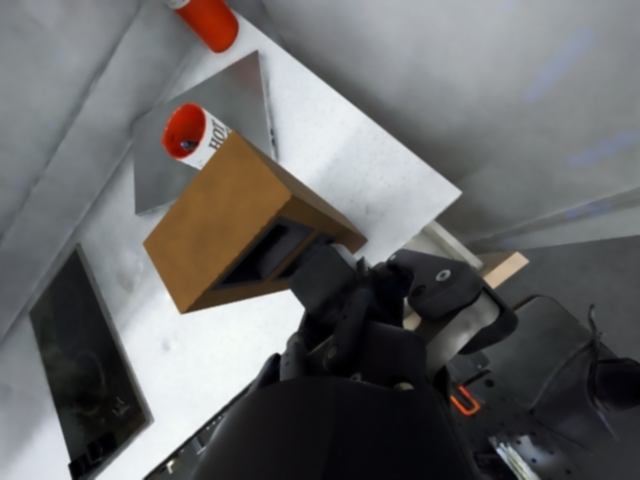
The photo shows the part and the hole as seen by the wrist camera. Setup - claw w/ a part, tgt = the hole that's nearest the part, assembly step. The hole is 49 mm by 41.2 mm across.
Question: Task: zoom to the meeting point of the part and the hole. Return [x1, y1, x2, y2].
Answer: [250, 200, 380, 330]
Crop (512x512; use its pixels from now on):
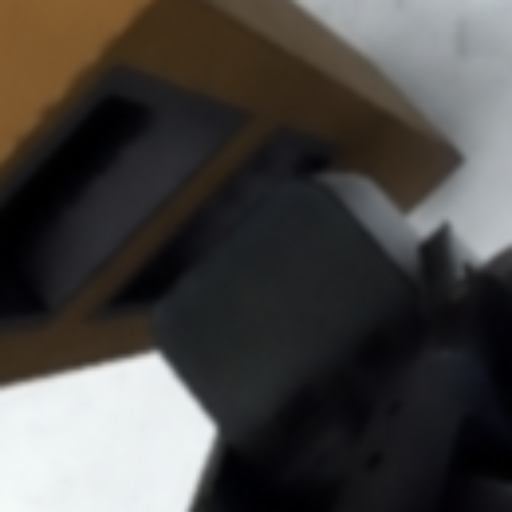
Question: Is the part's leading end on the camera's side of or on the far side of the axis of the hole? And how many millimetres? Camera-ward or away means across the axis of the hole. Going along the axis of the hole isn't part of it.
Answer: Can't tell exactly from this view: probably between 12.0 mm to the camera's side and 1.0 mm to the far side. A closer look or another angle would help.
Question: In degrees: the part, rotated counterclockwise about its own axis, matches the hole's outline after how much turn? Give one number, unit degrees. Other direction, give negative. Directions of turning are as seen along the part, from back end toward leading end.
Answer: -2
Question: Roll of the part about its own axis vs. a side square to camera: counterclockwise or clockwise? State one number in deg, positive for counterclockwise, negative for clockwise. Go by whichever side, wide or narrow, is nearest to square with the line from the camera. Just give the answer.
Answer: +18
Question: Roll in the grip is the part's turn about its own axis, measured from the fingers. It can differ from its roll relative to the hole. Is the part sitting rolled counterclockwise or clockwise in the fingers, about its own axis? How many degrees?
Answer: 0°
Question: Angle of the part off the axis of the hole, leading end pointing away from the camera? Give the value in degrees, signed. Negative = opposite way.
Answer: -4
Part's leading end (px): [251, 233]
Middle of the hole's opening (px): [226, 228]
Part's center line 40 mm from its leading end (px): [375, 381]
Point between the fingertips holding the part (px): [366, 356]
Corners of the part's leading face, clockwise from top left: [145, 306], [288, 169], [342, 169], [222, 282]
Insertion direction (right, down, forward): [-0.63, -0.72, 0.31]
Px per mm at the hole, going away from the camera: 1.3
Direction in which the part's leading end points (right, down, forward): [-0.64, -0.74, 0.23]
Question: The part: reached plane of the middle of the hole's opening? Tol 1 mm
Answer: No
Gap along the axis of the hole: 6.5 mm
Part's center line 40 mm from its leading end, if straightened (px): [375, 381]
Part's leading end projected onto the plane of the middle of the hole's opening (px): [232, 210]
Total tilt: 4°
